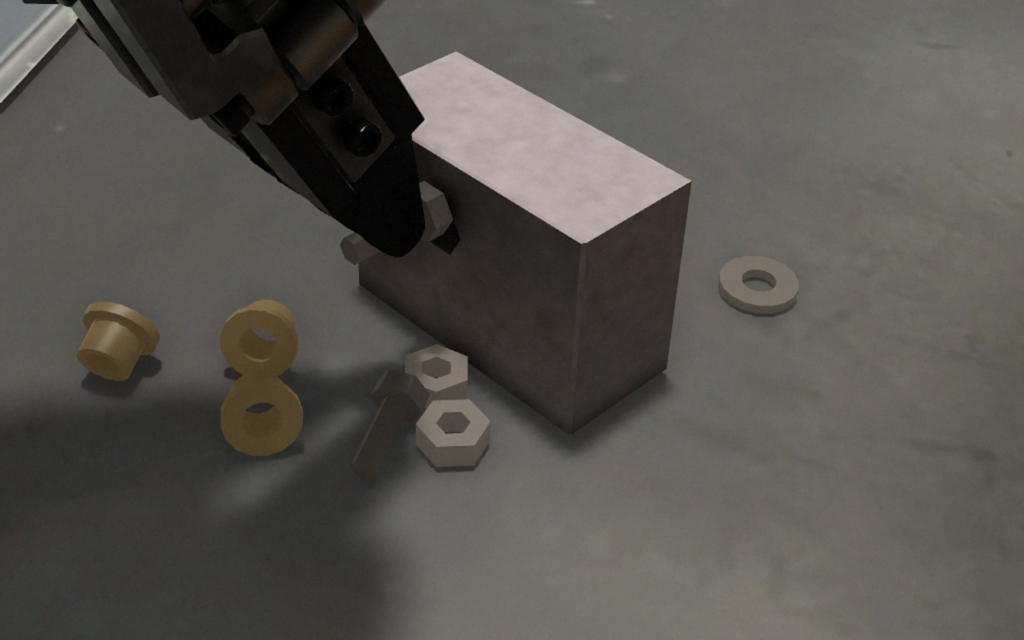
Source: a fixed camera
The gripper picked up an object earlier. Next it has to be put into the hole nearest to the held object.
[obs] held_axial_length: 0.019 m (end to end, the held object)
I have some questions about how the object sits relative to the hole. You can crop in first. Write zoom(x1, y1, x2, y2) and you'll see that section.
zoom(300, 130, 480, 310)
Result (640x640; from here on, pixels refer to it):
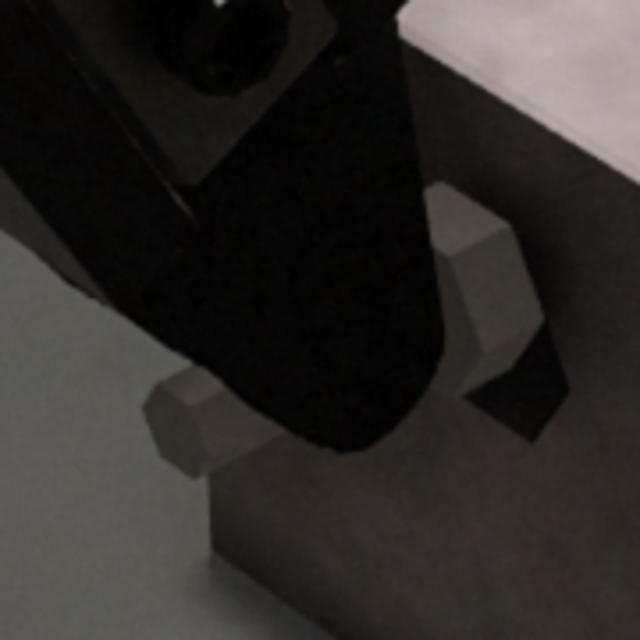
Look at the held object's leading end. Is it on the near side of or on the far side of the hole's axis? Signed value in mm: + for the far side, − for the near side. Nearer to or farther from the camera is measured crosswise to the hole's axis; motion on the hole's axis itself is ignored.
-3
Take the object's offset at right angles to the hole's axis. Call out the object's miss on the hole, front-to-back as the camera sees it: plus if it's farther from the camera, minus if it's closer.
-3 mm
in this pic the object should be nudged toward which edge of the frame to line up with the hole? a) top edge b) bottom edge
b
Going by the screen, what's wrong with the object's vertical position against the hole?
It's high
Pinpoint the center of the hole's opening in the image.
(495, 342)
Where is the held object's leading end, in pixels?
(476, 275)
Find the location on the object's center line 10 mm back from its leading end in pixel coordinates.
(320, 356)
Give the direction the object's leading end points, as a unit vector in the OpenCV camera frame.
[0.72, -0.43, 0.55]
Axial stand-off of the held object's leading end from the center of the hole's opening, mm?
1 mm
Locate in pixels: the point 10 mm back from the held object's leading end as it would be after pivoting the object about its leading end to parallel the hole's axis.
(321, 356)
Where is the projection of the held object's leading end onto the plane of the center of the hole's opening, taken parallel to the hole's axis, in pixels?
(495, 265)
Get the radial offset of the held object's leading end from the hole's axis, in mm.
5
